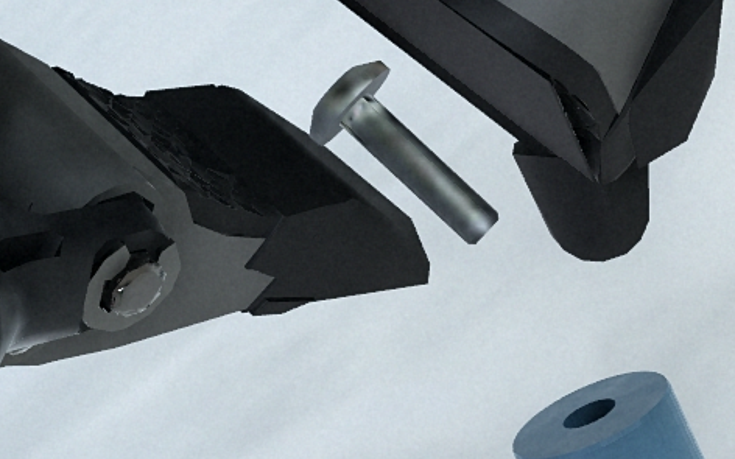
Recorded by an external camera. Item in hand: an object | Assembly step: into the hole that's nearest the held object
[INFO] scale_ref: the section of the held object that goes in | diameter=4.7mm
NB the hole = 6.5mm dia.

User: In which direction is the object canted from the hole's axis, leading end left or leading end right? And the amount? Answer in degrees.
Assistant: 22° right
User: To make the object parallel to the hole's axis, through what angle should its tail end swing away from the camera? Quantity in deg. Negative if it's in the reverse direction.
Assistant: -10
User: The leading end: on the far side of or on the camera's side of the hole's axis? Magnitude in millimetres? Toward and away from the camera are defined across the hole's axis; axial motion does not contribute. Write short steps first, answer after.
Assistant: Leading end at (487, 232), hole at (589, 413)
Gap along the axis ≈ 23.8 mm
Pushed straight in, it lands at (575, 417)
Its miss has a component of 2.0 px away from the camera
Scale that way ≈ 2.95 px/mm
Offset = 2.0 / 2.95 = 0.7 mm
Answer: 0.7 mm to the far side
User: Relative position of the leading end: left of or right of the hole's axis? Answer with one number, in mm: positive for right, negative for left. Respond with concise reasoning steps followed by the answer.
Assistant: Leading end at (487, 232), hole at (589, 413)
Gap along the axis ≈ 23.8 mm
Pushed straight in, it lands at (575, 417)
Its miss has a component of 13.9 px left
Scale that way ≈ 8.84 px/mm
Offset = 13.9 / 8.84 = 1.6 mm
Answer: -1.6
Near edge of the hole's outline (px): (593, 422)
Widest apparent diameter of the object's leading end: 44 px
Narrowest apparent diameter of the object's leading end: 1 px
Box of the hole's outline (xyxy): [562, 398, 615, 428]
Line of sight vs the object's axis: 89°
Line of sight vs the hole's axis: 71°
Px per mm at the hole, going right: 8.9
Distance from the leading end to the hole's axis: 1.7 mm
